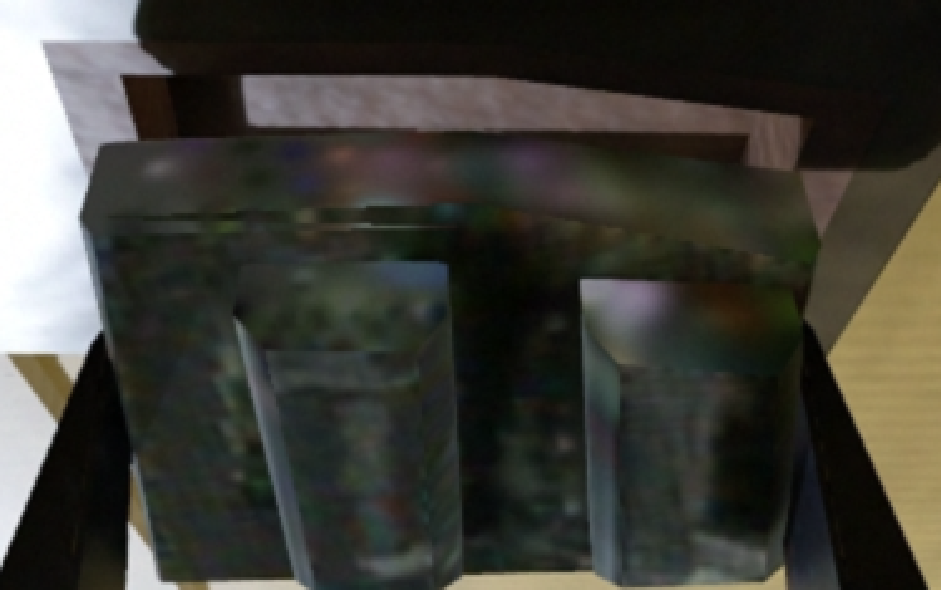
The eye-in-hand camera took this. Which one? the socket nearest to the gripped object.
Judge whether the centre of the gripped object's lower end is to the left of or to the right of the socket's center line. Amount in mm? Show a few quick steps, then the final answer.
Leading end at (455, 326), socket at (464, 217)
Gap along the axis ≈ 10.7 mm
Pushed straight in, it lands at (456, 217)
Its miss has a component of 7.7 px left
Scale that way ≈ 11.23 px/mm
Offset = 7.7 / 11.23 = 0.7 mm
Answer: left, 0.7 mm
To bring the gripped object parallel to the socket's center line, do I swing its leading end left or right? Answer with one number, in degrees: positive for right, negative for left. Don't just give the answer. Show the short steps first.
Leading end at (455, 326)
10 mm back along its center line: (456, 413)
If it were straight, that would be at (454, 436)
The difference has a component of 2.0 px right
At about 12.28 px/mm, that's 2.0 / 12.28 = 0.2 mm
Its back end leans asin(0.2 / 10) = 1° that way, so its leading end points left
Answer: 1
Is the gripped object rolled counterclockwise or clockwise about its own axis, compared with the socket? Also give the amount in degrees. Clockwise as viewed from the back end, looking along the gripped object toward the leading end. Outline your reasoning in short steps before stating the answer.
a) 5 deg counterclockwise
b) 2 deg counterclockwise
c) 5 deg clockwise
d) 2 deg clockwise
Across its leading end, its midline runs from (140, 328) to (765, 324)
Matched to the socket, that would run from (138, 319) to (763, 333)
So it's rolled about 2° counterclockwise
Answer: b
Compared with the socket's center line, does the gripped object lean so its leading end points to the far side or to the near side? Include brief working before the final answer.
If it were straight, the gripped object would be seen about 65° from end-on
It's seen about 44° from end-on
Its back end leans 65 - 44 = 21° to the near side, so its leading end points to the far side
Answer: far side
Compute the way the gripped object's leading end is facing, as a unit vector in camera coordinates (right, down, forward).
[-0.03, -0.66, 0.75]
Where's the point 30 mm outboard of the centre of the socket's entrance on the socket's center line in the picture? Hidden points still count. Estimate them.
(462, 546)
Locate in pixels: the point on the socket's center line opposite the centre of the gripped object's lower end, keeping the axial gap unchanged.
(463, 326)
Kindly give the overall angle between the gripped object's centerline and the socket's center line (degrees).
21 deg
